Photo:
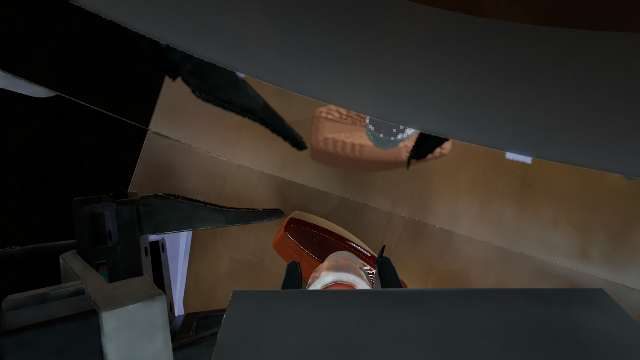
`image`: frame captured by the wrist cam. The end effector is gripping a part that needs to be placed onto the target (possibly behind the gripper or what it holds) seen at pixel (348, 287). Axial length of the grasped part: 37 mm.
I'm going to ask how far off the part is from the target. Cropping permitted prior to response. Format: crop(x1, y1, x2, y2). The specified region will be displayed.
crop(270, 220, 390, 340)
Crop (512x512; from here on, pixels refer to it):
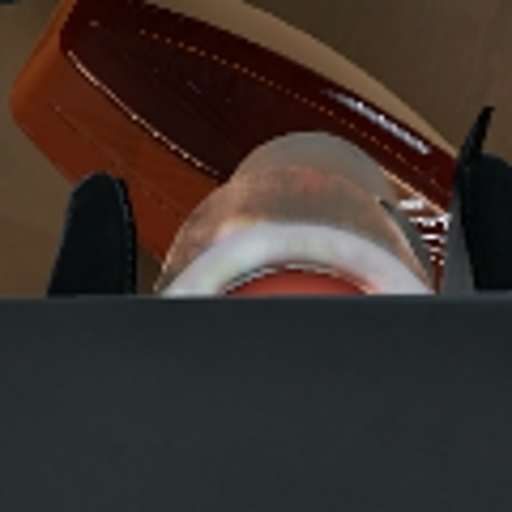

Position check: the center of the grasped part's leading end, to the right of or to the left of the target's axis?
left

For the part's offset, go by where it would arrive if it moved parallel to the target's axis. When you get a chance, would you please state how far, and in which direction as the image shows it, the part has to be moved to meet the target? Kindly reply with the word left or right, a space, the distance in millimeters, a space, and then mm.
right 4 mm

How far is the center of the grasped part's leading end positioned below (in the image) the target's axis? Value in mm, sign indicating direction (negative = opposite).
0

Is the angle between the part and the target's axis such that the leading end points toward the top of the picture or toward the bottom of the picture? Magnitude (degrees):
3° down

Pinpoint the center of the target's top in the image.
x=334, y=288

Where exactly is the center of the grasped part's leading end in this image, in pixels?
x=290, y=297

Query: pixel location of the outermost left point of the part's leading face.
x=161, y=297

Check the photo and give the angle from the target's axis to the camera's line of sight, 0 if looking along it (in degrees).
14

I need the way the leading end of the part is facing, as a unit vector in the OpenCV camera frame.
[0.03, 0.09, 1.00]

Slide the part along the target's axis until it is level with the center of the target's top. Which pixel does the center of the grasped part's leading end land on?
x=288, y=290

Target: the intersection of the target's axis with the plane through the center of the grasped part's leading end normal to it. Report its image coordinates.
x=337, y=295
